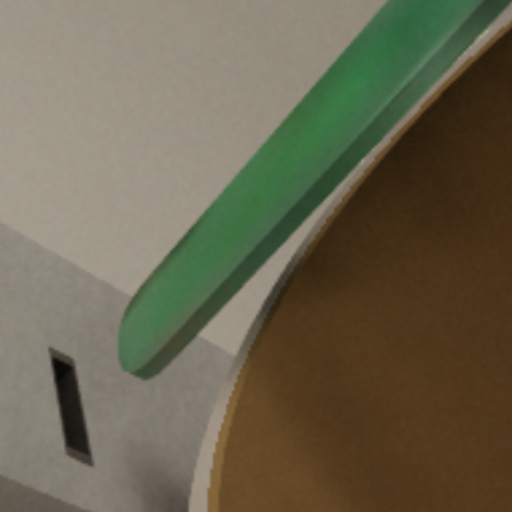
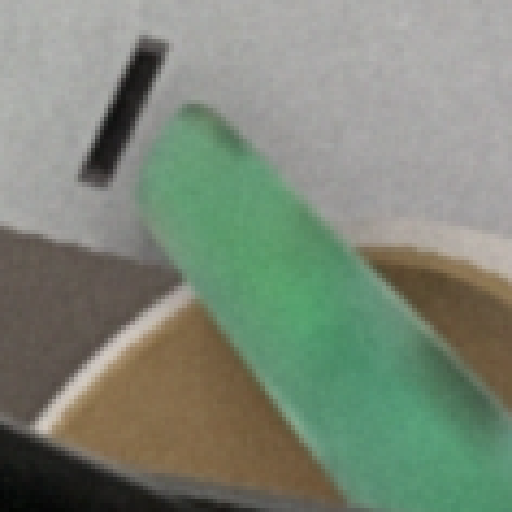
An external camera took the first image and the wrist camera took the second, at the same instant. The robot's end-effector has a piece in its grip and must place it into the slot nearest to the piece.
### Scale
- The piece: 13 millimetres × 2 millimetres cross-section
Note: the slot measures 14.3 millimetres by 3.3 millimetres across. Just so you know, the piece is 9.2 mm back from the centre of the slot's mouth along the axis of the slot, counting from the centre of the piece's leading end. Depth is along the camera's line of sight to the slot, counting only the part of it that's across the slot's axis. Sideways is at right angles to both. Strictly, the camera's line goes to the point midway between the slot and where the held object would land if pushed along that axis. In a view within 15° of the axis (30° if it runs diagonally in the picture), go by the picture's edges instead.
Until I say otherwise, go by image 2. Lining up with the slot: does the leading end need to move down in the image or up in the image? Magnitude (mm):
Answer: 0.4 mm down

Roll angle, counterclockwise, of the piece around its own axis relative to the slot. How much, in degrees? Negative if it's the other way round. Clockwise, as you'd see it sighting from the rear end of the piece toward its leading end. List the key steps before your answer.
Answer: Across its leading end, its midline runs from x=139, y=185 to x=187, y=104
Matched to the slot, that would run from x=144, y=187 to x=182, y=102
So it's rolled about 7° clockwise
Answer: -7

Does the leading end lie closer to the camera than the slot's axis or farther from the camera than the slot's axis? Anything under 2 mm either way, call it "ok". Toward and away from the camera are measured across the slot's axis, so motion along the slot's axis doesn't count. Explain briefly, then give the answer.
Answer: Image 2: leading end at x=163, y=145, slot at x=123, y=112
Image 1: leading end at x=125, y=355, slot at x=70, y=404
Let g be the gap along the axis, d the offset away from image 2's camera, and s the offset downward in image 2
s ≈ -0.4 mm
In image 2 it looks 5.2 mm out along the axis: 0.54 g + 0.84 d = 5.2
In image 1 it looks 8.1 mm out along the axis: 0.86 g + 0.13 d - 0.49 s = 8.1
Solving: g = 9.1 mm, d = 0.3 mm
Answer: ok

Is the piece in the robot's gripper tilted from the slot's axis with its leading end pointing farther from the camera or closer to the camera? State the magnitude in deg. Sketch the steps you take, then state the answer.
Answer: If it were straight, the piece would be seen about 34° from end-on
It's seen about 29° from end-on
Its rear end leans 34 - 29 = 5° closer to the camera, so its leading end points farther from the camera
Answer: 5° farther
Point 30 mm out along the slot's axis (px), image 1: x=257, y=228
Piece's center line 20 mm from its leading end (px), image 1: x=239, y=228
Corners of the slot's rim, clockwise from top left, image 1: x=51, y=355, x=73, y=366, x=89, y=456, x=67, y=446
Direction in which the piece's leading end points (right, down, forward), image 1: [-0.57, 0.61, 0.55]
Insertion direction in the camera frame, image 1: [-0.65, 0.59, 0.48]
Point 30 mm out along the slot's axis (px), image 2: x=253, y=235
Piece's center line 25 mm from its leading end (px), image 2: x=253, y=252
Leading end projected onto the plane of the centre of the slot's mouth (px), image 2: x=128, y=111
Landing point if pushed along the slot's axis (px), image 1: x=73, y=404

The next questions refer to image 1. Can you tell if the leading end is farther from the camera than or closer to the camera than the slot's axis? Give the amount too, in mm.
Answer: 0.5 mm farther
